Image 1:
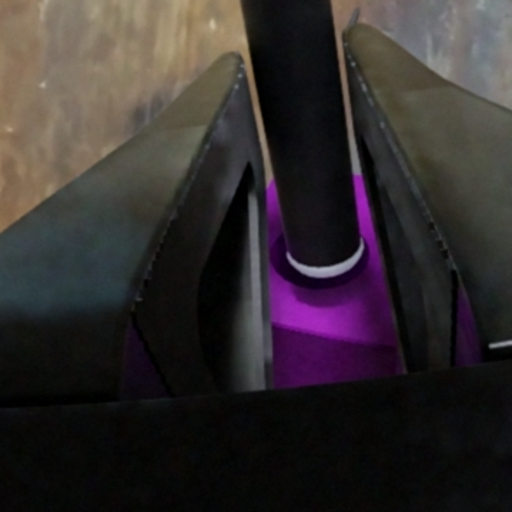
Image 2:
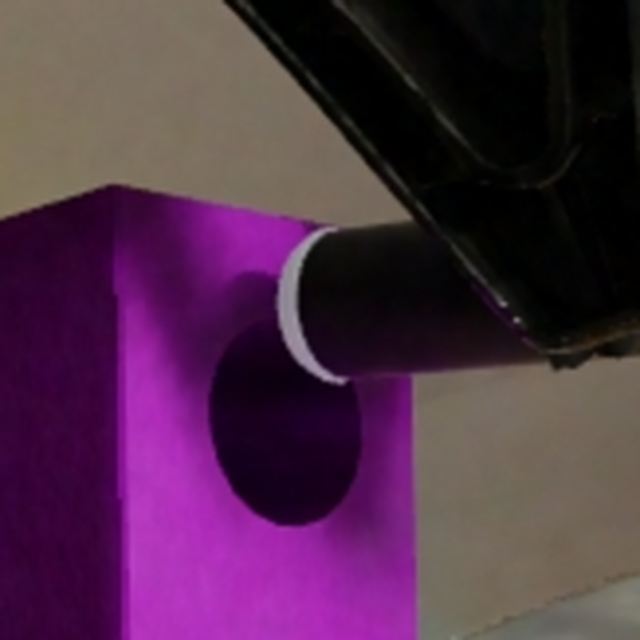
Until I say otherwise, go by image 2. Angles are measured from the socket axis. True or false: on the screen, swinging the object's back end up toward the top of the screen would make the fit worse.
False

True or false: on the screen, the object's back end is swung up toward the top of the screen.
False

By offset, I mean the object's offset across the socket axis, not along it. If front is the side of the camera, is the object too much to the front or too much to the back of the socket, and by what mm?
Too much to the front, 1.9 mm.

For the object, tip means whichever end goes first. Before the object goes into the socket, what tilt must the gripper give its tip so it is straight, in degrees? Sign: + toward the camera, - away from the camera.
-6.1°

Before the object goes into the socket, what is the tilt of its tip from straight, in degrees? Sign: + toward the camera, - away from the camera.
+6.1°

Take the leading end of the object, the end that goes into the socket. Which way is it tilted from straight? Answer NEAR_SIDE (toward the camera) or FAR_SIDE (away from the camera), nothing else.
NEAR_SIDE

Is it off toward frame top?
Yes

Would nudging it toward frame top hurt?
Yes

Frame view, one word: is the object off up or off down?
up
